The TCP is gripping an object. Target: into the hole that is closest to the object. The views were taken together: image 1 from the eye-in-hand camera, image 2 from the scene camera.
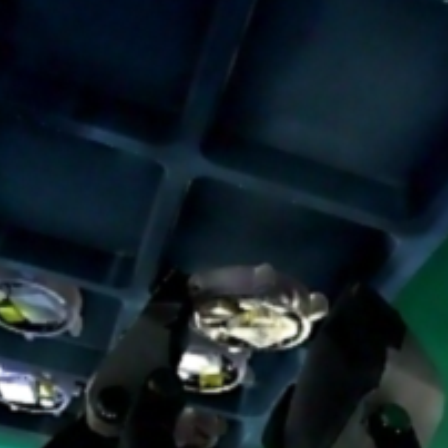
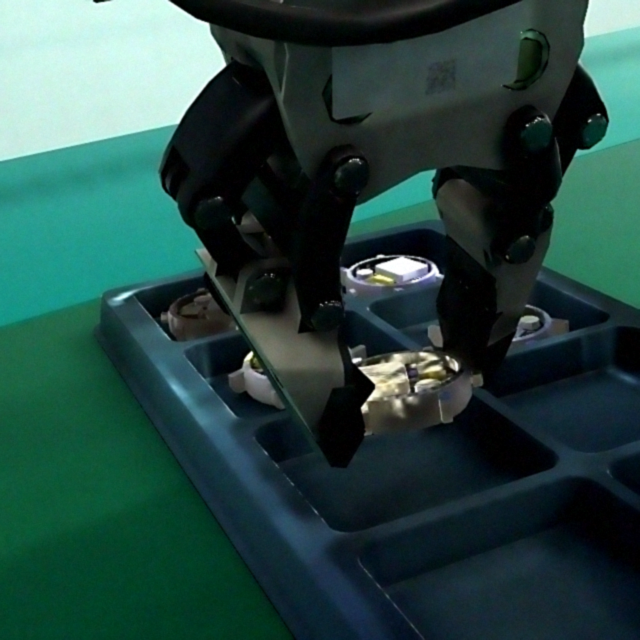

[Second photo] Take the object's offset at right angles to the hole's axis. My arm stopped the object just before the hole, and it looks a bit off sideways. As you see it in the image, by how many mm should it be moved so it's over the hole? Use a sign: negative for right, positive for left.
+2 mm

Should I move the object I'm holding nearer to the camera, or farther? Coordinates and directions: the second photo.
I should move it nearer.

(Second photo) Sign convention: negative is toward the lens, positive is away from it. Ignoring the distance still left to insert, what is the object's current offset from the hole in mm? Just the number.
2

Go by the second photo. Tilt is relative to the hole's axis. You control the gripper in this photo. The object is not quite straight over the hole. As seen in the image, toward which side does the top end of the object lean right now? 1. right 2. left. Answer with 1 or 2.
2

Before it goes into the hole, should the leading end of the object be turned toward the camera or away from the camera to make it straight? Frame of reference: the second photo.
away

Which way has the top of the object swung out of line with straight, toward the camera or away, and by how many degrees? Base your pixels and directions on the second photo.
Away from the camera, 5°
